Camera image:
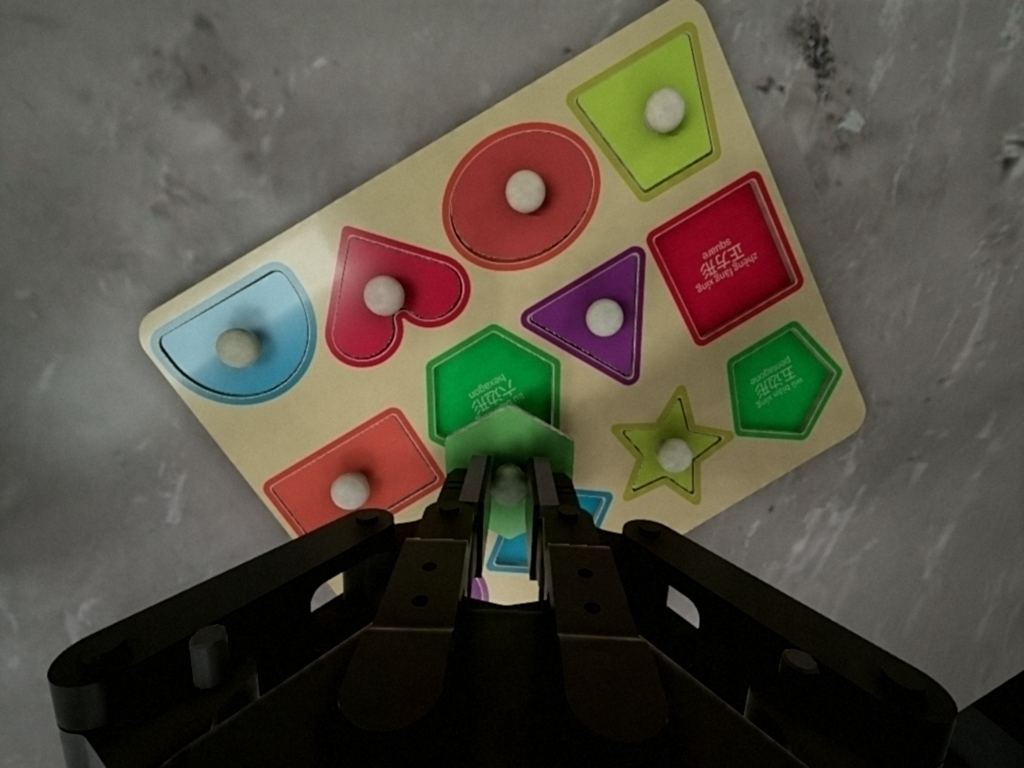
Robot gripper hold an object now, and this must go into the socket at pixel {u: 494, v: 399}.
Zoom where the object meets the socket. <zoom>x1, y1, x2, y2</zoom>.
<zoom>310, 190, 690, 570</zoom>
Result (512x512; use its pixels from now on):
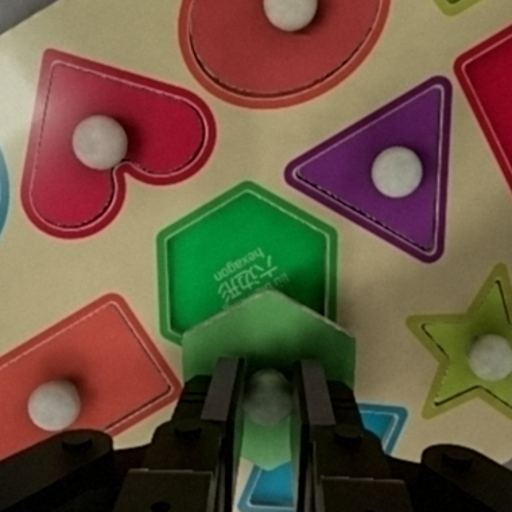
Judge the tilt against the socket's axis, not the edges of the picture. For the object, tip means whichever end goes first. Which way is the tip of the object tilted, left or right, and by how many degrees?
Right, 7 degrees
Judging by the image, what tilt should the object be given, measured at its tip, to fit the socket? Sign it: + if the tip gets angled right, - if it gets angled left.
-7°
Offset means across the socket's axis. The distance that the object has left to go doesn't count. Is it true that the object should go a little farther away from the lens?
No
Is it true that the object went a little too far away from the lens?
Yes
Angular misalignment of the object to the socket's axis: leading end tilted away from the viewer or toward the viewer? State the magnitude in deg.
2° toward
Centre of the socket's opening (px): [248, 282]
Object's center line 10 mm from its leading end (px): [268, 396]
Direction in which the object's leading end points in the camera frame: [0.01, -0.26, 0.97]
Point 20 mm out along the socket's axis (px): [254, 300]
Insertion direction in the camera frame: [-0.11, -0.19, 0.98]
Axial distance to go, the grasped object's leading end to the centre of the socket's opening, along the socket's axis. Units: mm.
Unclear when looking along the axis: probably 13 to 32 mm. A look from the side would settle it.
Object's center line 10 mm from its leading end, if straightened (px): [273, 394]
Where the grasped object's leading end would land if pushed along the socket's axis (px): [262, 355]
